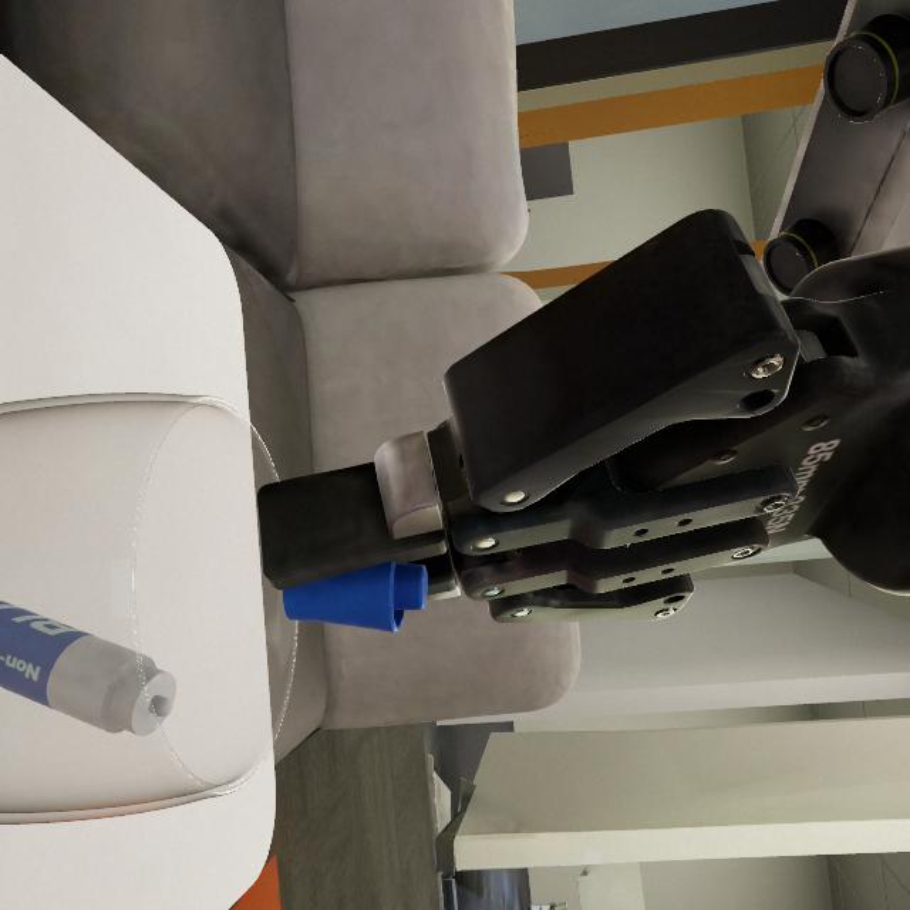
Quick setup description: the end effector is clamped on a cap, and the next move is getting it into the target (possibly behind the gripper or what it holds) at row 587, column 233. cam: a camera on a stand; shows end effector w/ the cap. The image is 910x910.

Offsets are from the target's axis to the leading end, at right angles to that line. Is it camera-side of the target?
No.

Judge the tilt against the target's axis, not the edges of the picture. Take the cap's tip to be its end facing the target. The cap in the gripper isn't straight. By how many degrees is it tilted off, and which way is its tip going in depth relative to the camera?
3.0°, tip toward the camera

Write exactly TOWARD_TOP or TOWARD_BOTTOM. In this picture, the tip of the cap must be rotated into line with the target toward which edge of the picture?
TOWARD_BOTTOM
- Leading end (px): (293, 583)
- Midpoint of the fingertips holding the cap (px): (277, 554)
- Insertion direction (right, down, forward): [-0.99, 0.10, 0.14]
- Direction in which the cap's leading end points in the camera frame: [-0.99, -0.02, 0.10]
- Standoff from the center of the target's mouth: 11.3 mm
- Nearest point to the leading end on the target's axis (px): (285, 583)
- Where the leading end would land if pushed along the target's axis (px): (243, 587)
